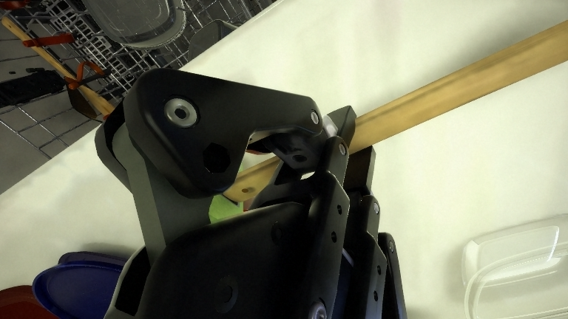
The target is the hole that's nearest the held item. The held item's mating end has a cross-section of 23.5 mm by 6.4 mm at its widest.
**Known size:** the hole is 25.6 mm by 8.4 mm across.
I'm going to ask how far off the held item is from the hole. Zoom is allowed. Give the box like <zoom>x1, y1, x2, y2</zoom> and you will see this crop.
<zoom>160, 130, 290, 260</zoom>
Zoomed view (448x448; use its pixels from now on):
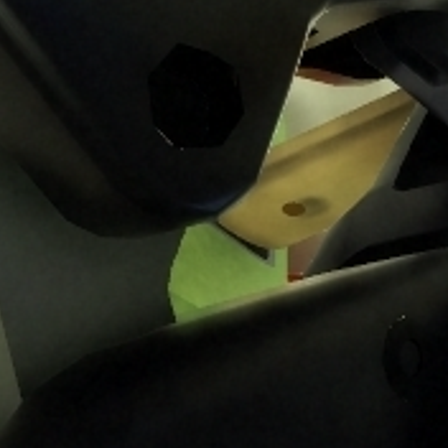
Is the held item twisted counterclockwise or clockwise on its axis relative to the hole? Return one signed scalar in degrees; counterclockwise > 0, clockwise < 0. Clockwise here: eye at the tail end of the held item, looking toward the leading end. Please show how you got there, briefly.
Across its leading end, its midline runs from [232, 232] to [235, 208]
Matched to the hole, that would run from [232, 232] to [235, 208]
So it's rolled about 0°
Answer: 0
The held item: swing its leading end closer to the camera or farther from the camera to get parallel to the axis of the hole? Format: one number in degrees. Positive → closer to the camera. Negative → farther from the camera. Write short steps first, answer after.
If it were straight, the held item would be seen about 59° from end-on
It's seen about 52° from end-on
Its tail end leans 59 - 52 = 7° closer to the camera, so its leading end points farther from the camera
Answer: 7
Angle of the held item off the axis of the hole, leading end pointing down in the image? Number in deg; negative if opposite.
-2
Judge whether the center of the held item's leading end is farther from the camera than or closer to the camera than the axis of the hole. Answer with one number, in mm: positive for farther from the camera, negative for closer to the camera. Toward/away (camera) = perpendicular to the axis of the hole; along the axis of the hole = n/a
-6.3
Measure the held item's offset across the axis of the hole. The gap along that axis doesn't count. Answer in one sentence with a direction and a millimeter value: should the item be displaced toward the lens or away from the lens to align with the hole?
It should be displaced 6.3 mm away from the lens.
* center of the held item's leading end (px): [234, 220]
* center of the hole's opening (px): [231, 220]
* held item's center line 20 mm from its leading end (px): [310, 185]
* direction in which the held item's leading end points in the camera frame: [-0.84, 0.40, 0.36]
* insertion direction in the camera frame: [-0.86, 0.44, 0.26]
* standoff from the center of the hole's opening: 4.4 mm
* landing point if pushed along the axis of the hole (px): [217, 228]
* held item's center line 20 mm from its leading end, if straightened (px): [314, 180]
